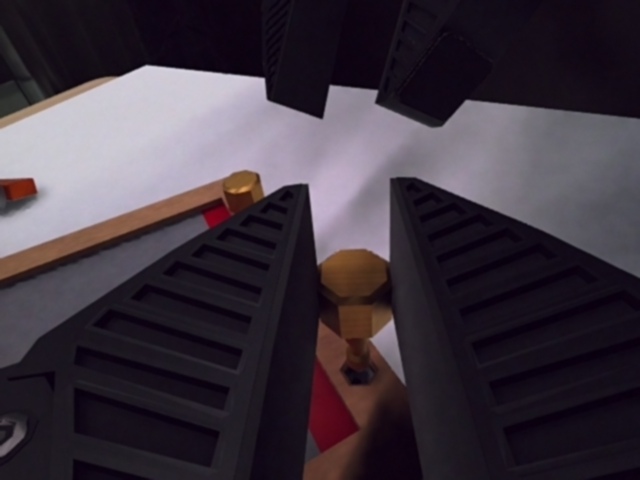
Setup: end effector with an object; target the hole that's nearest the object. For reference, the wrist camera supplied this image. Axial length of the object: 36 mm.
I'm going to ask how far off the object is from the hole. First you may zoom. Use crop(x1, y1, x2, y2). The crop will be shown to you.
crop(310, 300, 430, 420)
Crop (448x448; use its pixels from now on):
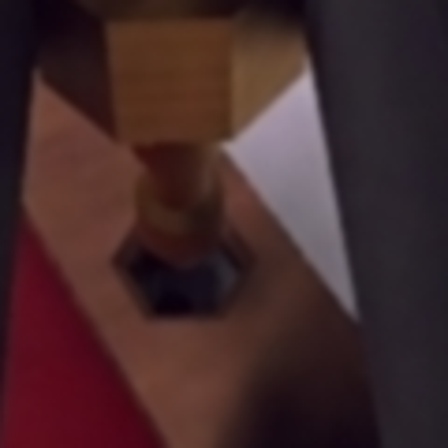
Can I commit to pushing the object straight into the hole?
Yes. It's lined up and straight, so guide it straight in.
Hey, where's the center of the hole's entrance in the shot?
(183, 260)
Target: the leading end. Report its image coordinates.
(183, 253)
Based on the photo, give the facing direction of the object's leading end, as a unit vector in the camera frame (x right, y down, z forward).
[0.10, 0.74, 0.67]
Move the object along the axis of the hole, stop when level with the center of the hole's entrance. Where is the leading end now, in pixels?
(183, 259)
